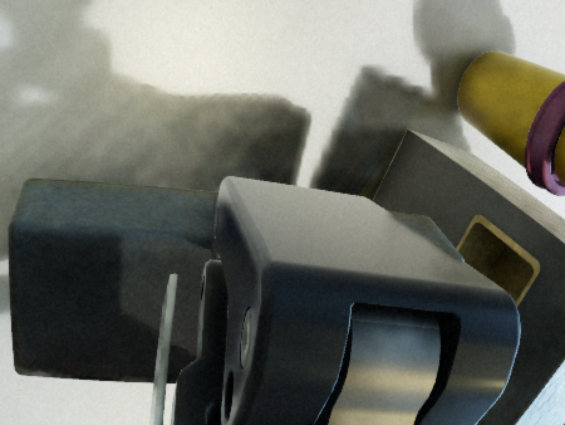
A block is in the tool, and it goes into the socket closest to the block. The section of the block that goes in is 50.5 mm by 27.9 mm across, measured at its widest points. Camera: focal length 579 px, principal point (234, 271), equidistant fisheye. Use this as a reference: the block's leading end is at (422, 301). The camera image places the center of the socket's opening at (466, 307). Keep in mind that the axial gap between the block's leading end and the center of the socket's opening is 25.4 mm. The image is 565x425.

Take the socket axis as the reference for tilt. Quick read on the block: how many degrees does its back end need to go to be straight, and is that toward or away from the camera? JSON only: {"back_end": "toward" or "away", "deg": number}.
{"back_end": "toward", "deg": 17}
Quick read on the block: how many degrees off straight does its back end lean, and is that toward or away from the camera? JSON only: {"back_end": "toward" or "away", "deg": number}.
{"back_end": "away", "deg": 17}
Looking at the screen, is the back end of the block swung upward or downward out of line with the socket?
downward
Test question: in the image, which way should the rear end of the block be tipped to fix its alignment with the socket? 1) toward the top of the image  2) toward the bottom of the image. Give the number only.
1
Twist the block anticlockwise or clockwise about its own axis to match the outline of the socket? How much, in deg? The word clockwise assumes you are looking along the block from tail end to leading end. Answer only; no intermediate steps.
1 degree anticlockwise
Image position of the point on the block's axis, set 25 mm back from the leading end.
(354, 298)
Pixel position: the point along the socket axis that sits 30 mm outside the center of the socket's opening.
(412, 302)
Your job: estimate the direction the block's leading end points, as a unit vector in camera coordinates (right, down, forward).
[0.97, 0.06, 0.23]
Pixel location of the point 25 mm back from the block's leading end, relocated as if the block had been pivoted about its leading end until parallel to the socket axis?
(368, 297)
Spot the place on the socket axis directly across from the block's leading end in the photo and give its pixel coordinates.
(421, 303)
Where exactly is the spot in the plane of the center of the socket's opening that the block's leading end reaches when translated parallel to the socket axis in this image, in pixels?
(468, 305)
